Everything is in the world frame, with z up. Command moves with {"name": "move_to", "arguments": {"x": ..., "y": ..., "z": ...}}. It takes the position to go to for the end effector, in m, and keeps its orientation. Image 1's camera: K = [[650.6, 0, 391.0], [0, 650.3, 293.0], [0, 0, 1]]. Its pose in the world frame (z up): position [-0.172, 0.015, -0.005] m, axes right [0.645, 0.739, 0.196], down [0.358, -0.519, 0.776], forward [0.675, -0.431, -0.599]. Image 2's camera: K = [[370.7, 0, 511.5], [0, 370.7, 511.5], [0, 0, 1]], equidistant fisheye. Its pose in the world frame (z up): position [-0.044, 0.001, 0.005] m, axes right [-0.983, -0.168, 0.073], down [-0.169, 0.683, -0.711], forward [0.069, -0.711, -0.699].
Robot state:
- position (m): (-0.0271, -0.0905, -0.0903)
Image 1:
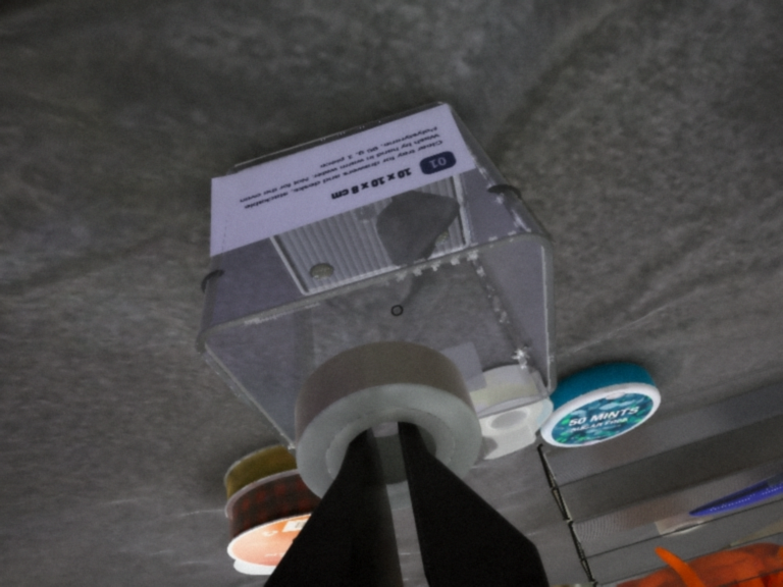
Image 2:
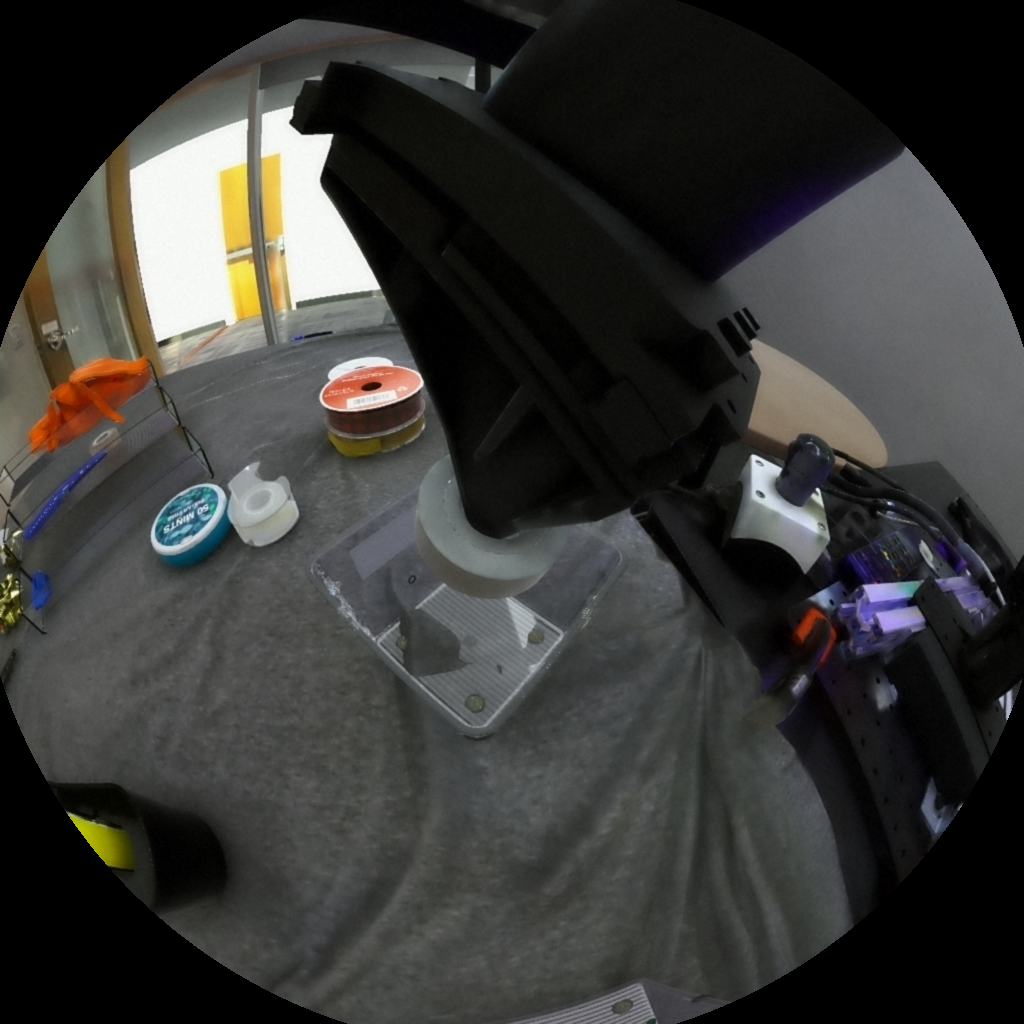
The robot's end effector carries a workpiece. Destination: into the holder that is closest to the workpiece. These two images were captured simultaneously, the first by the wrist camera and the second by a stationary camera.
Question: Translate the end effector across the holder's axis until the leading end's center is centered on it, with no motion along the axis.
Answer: {"name": "move_to", "arguments": {"x": -0.0214, "y": -0.0837, "z": -0.0903}}
